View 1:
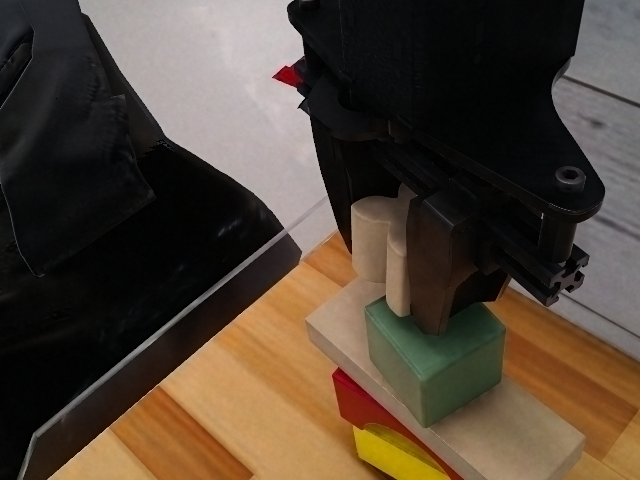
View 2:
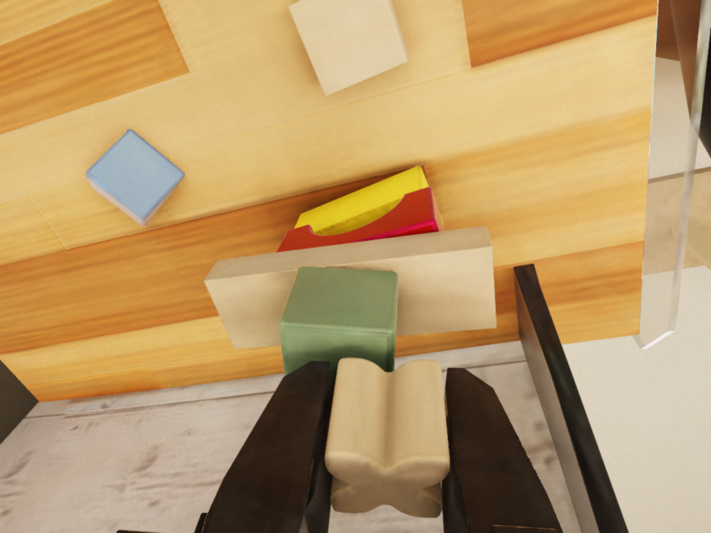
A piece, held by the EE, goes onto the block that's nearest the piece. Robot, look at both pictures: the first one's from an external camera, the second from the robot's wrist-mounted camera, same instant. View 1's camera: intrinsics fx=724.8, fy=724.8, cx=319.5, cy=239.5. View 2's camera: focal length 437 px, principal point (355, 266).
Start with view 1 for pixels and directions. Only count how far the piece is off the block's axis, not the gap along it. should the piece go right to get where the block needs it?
yes
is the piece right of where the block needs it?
no
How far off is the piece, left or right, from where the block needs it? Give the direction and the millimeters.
6.5 mm left
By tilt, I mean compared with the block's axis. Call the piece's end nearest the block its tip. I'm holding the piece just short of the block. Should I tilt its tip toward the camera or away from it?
Away from the camera.
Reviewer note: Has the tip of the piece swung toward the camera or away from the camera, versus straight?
The tip has swung 4° toward the camera.
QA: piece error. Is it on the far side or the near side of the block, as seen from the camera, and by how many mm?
Far side, 11.7 mm
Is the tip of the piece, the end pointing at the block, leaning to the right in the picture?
No
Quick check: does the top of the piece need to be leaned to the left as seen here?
Yes.
